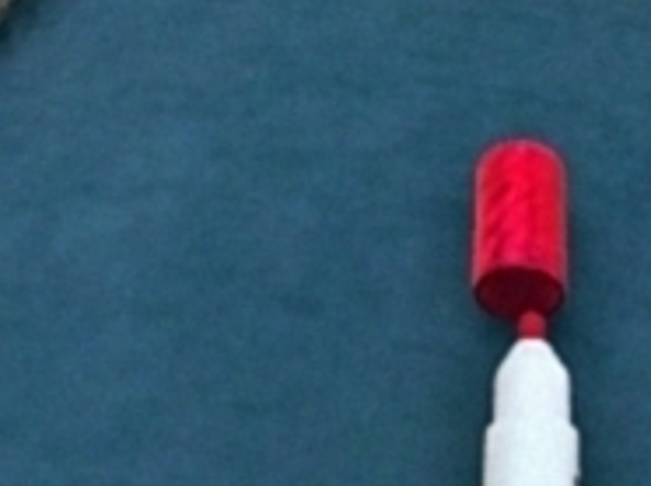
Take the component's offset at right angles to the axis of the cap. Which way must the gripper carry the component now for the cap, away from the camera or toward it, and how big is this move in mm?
Toward the camera, 1.5 mm.

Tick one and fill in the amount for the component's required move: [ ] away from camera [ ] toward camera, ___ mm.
Toward camera, 1.5 mm

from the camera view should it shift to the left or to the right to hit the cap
to the left

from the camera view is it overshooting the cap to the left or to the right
to the right

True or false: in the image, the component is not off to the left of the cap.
True
